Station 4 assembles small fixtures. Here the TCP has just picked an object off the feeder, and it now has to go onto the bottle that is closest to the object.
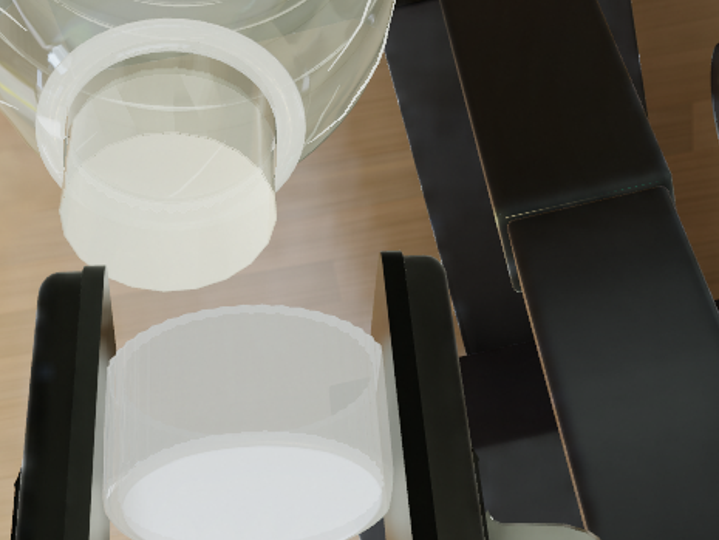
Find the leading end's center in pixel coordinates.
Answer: (247, 378)
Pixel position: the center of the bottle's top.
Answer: (168, 215)
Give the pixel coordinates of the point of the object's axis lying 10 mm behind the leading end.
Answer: (250, 471)
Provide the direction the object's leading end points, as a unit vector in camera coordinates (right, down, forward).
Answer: [-0.07, -0.73, 0.68]
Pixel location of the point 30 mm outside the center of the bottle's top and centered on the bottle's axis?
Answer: (161, 437)
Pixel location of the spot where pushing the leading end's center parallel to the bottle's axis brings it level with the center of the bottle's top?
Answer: (243, 246)
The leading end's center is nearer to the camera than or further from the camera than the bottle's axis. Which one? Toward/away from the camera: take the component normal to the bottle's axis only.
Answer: Further
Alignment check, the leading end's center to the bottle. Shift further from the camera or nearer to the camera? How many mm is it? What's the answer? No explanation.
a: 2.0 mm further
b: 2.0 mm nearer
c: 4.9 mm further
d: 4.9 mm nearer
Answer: d
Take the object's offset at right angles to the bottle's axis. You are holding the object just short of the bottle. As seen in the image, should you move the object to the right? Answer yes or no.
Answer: No
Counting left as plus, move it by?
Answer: 8.4 mm
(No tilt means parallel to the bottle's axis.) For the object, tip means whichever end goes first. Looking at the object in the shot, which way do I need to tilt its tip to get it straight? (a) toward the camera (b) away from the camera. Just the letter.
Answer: b
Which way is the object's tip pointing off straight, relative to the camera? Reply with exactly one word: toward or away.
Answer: toward
